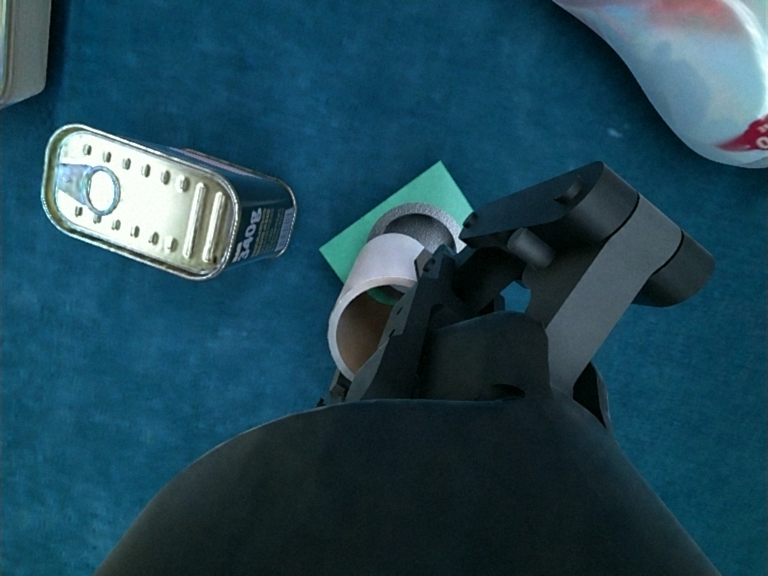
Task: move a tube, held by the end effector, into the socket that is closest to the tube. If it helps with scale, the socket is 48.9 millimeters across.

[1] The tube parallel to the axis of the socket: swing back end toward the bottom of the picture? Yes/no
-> no

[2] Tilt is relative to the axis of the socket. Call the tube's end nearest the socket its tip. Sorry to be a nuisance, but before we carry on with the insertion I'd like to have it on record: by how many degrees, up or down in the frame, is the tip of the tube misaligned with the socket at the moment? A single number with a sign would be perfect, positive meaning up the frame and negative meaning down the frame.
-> +4°

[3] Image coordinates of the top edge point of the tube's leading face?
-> (394, 233)

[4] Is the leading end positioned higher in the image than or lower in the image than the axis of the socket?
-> lower

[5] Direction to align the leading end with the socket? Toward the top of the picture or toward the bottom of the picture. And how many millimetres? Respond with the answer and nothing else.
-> up, 10 mm

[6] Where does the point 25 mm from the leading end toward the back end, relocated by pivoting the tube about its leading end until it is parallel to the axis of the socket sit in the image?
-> (390, 280)

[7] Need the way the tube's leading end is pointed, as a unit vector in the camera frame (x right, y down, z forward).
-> [0.03, -0.28, 0.96]

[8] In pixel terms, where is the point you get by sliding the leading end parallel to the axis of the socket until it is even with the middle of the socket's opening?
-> (394, 270)

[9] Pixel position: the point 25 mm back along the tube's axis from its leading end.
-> (393, 284)

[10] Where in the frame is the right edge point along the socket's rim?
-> (457, 255)

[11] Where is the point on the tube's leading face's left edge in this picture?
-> (354, 272)

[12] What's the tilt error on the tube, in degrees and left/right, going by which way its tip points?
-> 3° left

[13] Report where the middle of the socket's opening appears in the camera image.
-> (415, 254)

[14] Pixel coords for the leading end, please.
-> (393, 272)
